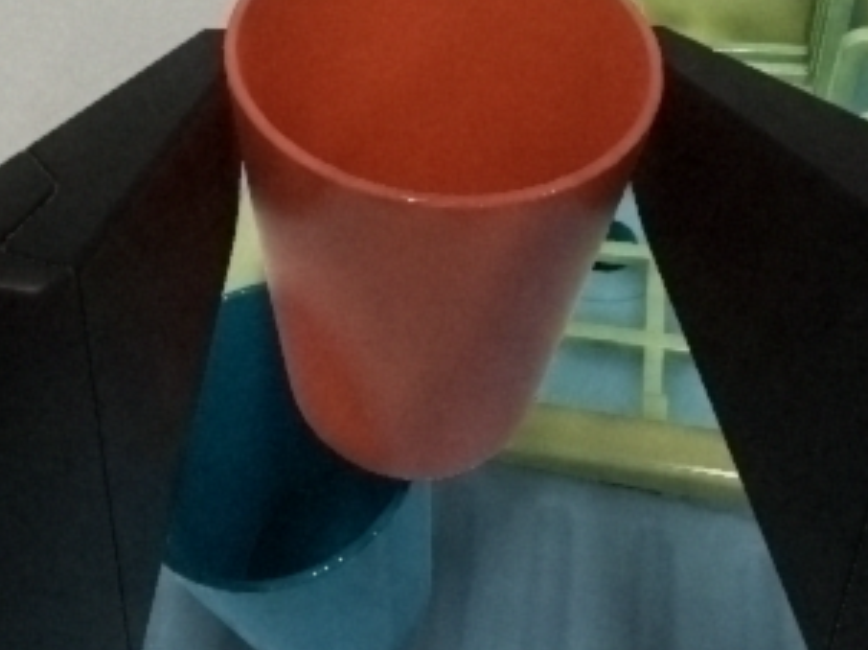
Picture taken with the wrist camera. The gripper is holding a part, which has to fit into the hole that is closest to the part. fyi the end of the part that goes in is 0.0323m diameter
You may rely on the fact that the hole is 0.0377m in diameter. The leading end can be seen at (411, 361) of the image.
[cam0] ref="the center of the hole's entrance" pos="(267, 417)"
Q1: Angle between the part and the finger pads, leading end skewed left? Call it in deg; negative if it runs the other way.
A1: 1

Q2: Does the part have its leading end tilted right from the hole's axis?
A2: no

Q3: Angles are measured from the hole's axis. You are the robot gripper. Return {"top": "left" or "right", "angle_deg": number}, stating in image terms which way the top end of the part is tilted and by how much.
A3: {"top": "right", "angle_deg": 11}
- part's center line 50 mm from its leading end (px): (439, 61)
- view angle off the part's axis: 33 degrees
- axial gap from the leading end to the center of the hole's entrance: 5 mm
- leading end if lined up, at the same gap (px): (258, 397)
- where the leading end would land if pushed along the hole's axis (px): (416, 383)
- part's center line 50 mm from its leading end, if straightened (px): (344, 88)
